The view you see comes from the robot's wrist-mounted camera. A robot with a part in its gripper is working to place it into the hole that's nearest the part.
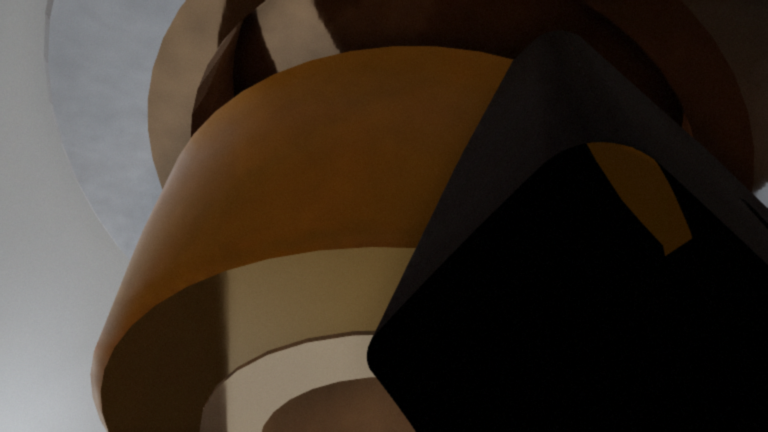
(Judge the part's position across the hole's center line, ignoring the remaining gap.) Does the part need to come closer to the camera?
Yes.
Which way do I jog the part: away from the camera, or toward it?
toward
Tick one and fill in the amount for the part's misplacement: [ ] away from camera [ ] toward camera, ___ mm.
Away from camera, 2.2 mm
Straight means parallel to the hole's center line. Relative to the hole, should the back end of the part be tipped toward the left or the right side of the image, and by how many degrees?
Toward the left side, 6.8 degrees
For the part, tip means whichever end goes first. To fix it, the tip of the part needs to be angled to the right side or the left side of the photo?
It needs to be angled to the right side.
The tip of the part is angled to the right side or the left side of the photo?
It is angled to the left side.
